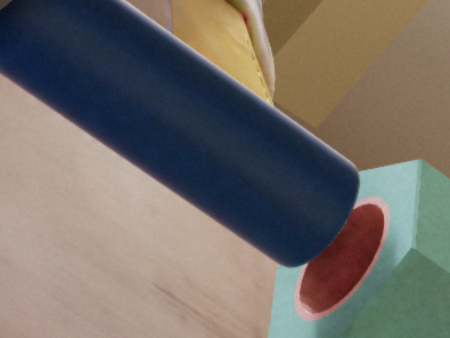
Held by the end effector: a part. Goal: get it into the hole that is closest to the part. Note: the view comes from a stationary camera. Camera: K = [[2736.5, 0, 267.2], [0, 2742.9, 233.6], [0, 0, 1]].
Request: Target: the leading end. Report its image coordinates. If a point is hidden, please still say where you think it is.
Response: (320, 216)

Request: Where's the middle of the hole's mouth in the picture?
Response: (341, 258)

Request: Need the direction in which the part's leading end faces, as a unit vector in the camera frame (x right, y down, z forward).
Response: [0.75, 0.51, 0.43]

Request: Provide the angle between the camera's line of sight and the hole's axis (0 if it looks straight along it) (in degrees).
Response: 65

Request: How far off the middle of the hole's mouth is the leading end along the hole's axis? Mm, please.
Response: 8.5 mm

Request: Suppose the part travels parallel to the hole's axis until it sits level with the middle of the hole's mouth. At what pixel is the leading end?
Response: (355, 240)

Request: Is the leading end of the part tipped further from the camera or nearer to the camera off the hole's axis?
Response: Further

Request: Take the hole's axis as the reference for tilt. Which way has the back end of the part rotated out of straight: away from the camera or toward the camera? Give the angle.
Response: Toward the camera, 2°

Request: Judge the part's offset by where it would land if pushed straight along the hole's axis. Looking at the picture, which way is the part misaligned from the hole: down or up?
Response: Up

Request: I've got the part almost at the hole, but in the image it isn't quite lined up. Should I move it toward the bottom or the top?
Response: bottom

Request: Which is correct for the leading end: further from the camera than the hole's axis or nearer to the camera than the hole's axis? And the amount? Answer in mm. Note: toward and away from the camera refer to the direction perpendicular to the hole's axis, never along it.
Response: 0.5 mm nearer

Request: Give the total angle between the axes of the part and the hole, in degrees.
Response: 2
